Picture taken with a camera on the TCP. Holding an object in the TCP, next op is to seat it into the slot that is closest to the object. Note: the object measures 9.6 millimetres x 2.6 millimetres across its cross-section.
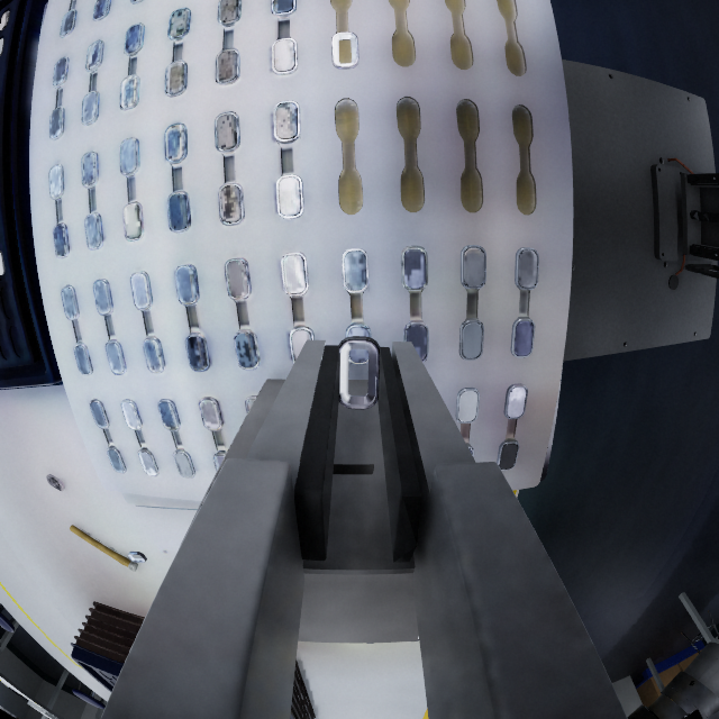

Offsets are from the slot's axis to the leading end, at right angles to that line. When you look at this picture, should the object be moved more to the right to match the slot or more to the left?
left
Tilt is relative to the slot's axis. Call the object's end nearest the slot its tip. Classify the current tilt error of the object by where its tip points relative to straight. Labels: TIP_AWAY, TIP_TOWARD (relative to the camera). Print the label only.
TIP_TOWARD
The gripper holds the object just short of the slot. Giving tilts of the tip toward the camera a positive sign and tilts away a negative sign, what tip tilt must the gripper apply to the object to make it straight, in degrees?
-9°
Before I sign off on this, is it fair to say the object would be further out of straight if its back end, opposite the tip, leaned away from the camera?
Yes
